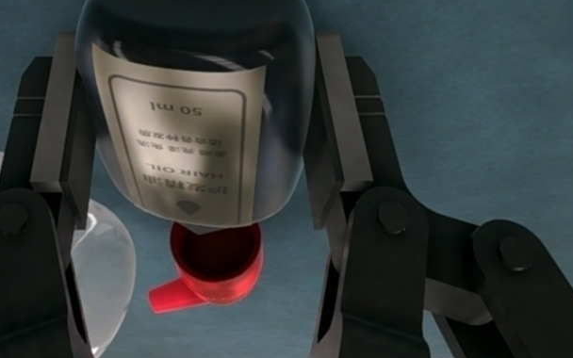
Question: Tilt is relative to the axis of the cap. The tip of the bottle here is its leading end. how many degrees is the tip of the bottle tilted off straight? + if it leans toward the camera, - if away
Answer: -5°

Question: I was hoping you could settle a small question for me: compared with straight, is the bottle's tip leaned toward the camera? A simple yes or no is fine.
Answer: No

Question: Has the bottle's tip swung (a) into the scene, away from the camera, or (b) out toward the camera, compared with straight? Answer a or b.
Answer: a

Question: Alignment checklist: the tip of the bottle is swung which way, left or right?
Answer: left

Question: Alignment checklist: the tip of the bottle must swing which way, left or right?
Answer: right

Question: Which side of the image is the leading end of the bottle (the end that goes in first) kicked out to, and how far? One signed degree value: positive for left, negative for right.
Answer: 4°

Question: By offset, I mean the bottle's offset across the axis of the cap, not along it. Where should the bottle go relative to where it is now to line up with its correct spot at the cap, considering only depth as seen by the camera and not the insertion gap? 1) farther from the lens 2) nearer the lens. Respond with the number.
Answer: 2

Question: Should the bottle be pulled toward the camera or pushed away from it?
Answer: pulled
